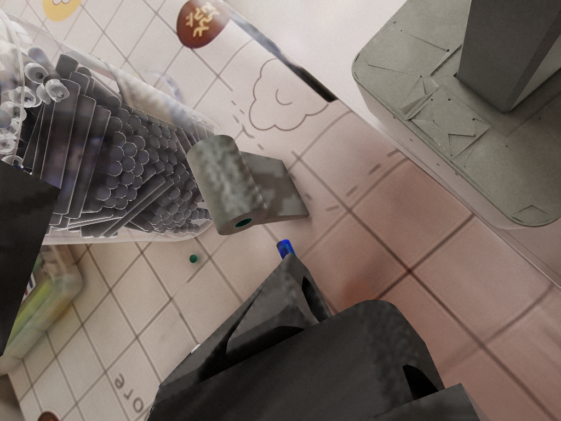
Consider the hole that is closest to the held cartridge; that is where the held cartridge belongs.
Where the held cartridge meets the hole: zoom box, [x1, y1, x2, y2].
[210, 170, 310, 270]
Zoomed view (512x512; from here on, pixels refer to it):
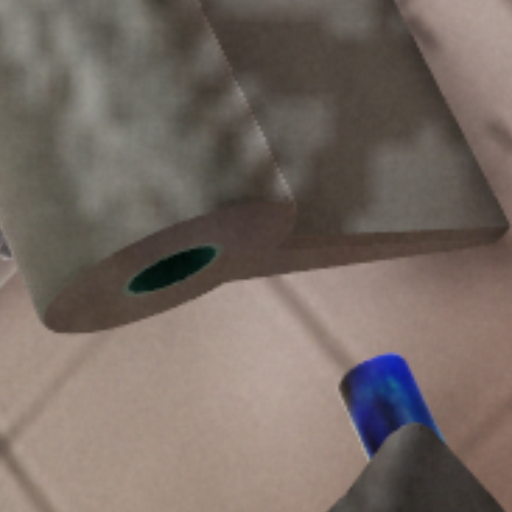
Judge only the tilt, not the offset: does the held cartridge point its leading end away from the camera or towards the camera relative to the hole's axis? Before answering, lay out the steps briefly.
If it were straight, the held cartridge would be seen about 80° from end-on
It's seen about 71° from end-on
Its rear end leans 80 - 71 = 9° towards the camera, so its leading end points away from the camera
=> away
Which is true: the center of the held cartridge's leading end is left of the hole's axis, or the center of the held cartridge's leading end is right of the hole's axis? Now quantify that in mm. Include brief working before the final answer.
Leading end at (368, 369), hole at (172, 270)
Gap along the axis ≈ 15.1 mm
Pushed straight in, it lands at (305, 236)
Its miss has a component of 134.4 px right
Scale that way ≈ 10.2 px/mm
Offset = 134.4 / 10.2 = 13.2 mm
=> right, 13.2 mm
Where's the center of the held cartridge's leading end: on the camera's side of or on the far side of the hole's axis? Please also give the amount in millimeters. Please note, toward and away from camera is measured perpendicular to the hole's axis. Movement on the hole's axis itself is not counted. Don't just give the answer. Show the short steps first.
Leading end at (368, 369), hole at (172, 270)
Gap along the axis ≈ 15.1 mm
Pushed straight in, it lands at (305, 236)
Its miss has a component of 25.7 px away from the camera
Scale that way ≈ 2.77 px/mm
Offset = 25.7 / 2.77 = 9.3 mm
=> far side, 9.3 mm
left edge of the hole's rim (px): (128, 290)
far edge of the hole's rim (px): (179, 281)
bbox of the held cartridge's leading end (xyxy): [334, 350, 403, 388]
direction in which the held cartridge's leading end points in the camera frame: [-0.40, -0.82, 0.41]
